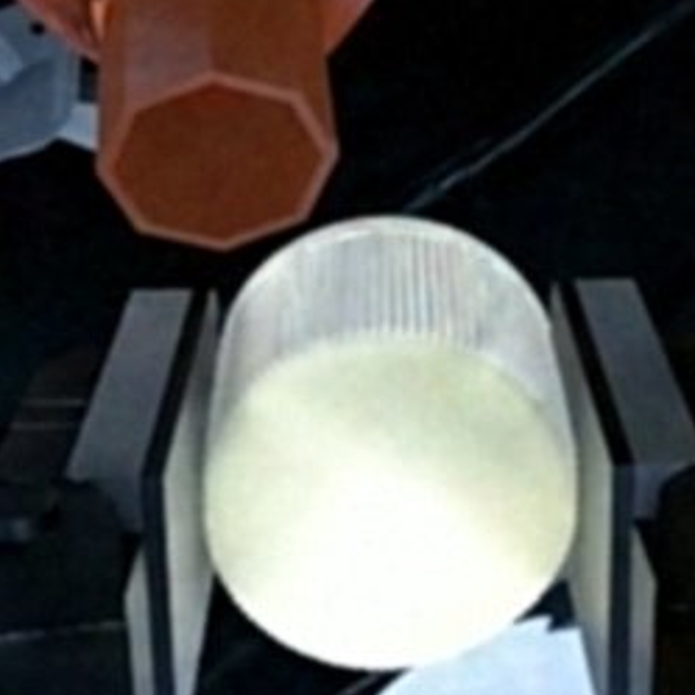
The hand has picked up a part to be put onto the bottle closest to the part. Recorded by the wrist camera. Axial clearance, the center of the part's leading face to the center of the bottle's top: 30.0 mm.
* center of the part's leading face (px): x=390, y=372
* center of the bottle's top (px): x=218, y=165
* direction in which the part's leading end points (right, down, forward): [-0.04, -0.28, 0.96]
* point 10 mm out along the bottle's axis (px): x=222, y=232
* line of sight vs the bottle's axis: 42°
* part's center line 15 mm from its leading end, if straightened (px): x=409, y=505
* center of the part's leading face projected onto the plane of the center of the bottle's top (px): x=357, y=155

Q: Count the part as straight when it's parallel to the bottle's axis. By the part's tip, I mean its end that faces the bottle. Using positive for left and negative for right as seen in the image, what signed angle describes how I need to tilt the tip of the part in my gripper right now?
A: 4°

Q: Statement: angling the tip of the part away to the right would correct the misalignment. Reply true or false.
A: false

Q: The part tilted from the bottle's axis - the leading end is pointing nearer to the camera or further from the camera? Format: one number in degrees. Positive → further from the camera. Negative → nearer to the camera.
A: 24

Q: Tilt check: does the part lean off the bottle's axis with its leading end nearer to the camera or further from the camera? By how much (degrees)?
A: 24° further

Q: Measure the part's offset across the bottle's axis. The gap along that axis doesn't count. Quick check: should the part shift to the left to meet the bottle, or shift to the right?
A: It should shift to the left.
